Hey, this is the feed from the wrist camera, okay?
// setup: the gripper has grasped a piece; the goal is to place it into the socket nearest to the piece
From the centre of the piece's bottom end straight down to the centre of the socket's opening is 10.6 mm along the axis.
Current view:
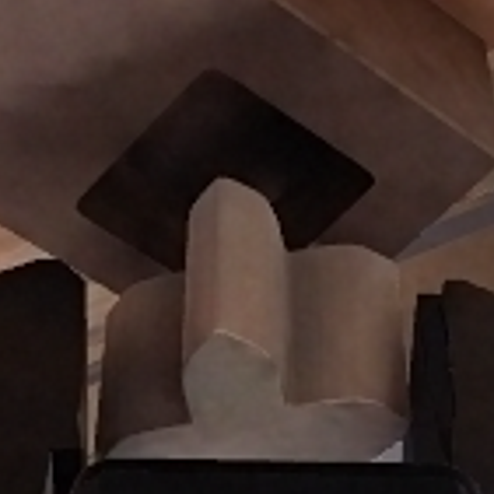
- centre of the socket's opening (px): [224, 193]
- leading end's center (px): [250, 291]
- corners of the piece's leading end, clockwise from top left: [219, 170], [403, 264], [278, 400], [100, 318]
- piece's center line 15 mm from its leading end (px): [250, 385]
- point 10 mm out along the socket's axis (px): [223, 249]
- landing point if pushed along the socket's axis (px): [250, 232]

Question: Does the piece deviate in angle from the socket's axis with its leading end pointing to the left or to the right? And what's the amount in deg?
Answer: 0°

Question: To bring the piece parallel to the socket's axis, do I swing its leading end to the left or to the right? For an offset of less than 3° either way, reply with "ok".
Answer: ok

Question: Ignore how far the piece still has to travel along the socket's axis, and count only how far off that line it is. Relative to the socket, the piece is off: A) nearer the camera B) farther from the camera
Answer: B

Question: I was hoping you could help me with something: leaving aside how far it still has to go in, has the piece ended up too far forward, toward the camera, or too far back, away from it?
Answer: back

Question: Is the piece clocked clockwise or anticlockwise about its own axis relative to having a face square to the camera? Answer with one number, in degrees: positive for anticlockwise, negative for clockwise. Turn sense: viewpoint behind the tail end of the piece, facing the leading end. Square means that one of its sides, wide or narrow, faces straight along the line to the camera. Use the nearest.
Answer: -33

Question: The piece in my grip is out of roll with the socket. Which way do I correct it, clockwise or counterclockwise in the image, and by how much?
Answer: Clockwise, by 7°.

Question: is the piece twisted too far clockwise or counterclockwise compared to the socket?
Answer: counterclockwise

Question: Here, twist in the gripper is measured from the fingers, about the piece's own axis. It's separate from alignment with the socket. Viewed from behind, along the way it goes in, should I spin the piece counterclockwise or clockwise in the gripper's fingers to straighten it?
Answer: counterclockwise

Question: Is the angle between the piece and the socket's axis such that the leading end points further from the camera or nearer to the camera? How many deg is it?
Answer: nearer, 1°
